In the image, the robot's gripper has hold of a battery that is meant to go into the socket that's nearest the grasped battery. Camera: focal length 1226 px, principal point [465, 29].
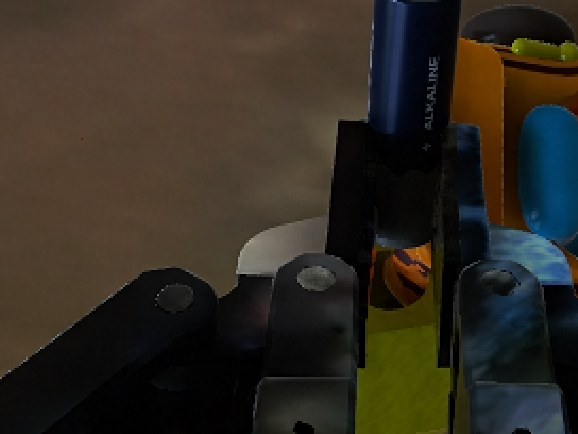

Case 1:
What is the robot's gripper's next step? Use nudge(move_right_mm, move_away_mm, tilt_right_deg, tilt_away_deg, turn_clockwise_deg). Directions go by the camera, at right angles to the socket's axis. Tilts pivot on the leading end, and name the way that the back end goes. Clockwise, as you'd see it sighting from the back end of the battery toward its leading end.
nudge(-1.5, 10.4, -1, -8, 0)
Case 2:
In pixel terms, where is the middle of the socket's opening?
[389, 279]
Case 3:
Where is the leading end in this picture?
[399, 229]
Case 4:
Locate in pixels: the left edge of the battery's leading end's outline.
[361, 227]
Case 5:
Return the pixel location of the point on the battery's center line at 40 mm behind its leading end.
[414, 38]
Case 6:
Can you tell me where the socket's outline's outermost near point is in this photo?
[388, 310]
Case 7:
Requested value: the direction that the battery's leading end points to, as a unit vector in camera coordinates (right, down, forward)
[-0.09, 0.86, 0.50]
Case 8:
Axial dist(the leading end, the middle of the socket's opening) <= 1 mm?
no
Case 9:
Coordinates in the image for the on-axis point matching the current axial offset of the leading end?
[393, 187]
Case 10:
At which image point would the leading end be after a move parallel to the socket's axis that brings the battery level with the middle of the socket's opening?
[395, 321]
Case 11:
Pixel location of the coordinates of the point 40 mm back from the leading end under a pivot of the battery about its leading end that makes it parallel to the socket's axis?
[408, 57]
